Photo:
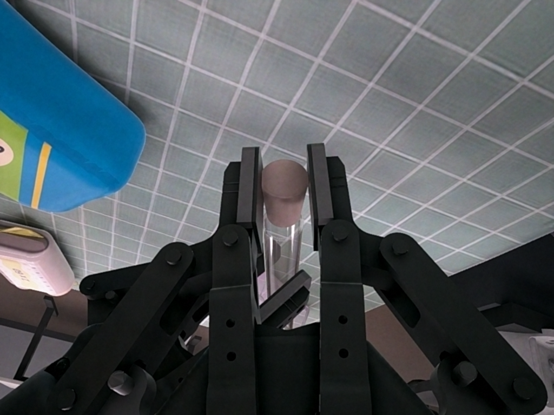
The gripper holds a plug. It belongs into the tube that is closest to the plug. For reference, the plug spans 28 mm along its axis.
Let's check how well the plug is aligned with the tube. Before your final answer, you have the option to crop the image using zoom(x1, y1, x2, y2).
zoom(220, 150, 330, 260)
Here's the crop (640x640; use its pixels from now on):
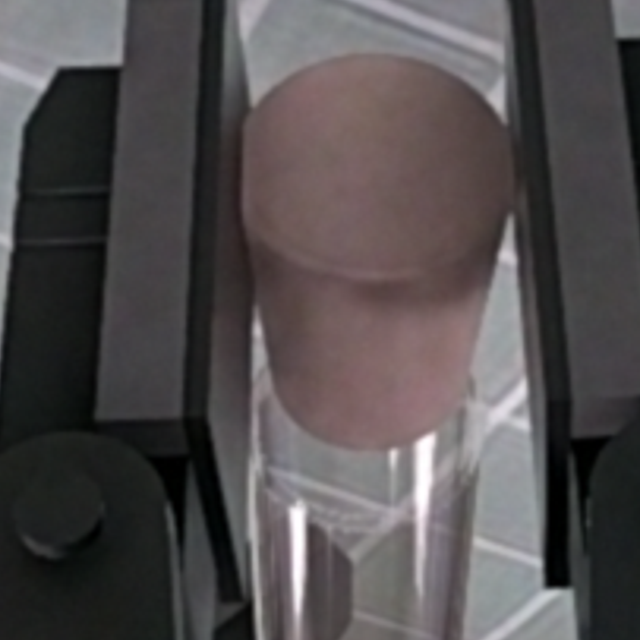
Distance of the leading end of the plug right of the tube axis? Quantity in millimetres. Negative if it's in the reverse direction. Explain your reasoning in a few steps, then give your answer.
Leading end at (368, 370), tube at (364, 416)
Gap along the axis ≈ 2.5 mm
Pushed straight in, it lands at (368, 386)
Its miss has a component of 3.7 px right
Scale that way ≈ 12.74 px/mm
Offset = 3.7 / 12.74 = 0.3 mm
Answer: 0.3
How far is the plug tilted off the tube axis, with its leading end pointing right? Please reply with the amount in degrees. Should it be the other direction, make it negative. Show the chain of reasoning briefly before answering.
Leading end at (368, 370)
20 mm back along its center line: (372, 223)
If it were straight, that would be at (371, 226)
The difference has a component of 0.8 px right
At about 14.07 px/mm, that's 0.8 / 14.07 = 0.1 mm
Its rear end leans asin(0.1 / 20) = 0° that way
Answer: 0
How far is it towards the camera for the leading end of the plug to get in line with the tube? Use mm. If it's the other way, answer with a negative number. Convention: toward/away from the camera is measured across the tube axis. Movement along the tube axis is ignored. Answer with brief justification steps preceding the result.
Leading end at (368, 370), tube at (364, 416)
Gap along the axis ≈ 2.5 mm
Pushed straight in, it lands at (368, 386)
Its miss has a component of 30.8 px away from the camera
Scale that way ≈ 11.05 px/mm
Offset = 30.8 / 11.05 = 2.8 mm
Answer: 2.8
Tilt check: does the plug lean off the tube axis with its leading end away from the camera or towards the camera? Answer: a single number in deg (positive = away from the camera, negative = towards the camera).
-1
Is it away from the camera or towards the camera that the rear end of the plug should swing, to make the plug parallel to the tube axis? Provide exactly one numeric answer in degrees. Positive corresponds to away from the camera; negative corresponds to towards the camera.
-1
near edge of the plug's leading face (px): (367, 457)
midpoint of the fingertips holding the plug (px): (376, 133)
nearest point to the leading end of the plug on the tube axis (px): (364, 400)
